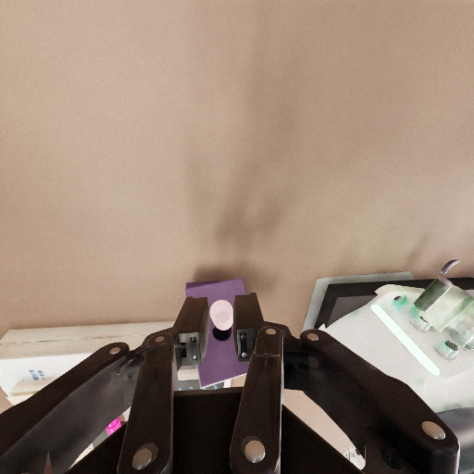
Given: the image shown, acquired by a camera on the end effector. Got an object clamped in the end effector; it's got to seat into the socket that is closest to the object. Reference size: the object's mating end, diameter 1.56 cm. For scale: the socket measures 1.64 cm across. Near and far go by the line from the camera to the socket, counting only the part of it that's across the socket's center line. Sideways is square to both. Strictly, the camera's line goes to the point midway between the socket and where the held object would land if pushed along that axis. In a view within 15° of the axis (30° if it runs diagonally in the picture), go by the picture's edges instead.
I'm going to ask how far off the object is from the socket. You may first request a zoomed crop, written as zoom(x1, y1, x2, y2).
zoom(180, 290, 280, 390)
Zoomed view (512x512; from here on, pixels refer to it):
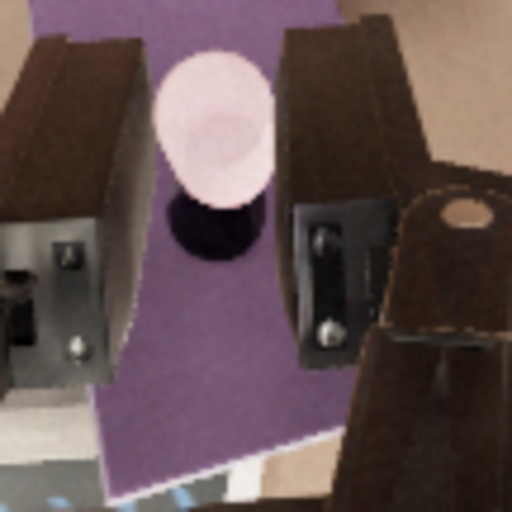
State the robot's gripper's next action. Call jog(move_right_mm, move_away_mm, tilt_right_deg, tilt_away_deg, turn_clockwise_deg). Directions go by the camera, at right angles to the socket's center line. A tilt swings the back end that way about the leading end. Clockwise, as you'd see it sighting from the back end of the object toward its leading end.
jog(2.1, -2.5, 6, 9, 0)
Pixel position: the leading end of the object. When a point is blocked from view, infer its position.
[225, 153]
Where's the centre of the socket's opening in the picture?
[217, 208]
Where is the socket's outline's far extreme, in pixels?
[236, 161]
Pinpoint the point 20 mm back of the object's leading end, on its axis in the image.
[218, 128]
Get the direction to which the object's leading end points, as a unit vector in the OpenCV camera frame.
[0.00, 0.48, 0.88]
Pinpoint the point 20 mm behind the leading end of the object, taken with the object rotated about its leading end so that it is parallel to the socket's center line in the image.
[241, 111]
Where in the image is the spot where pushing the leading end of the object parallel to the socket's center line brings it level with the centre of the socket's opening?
[211, 188]
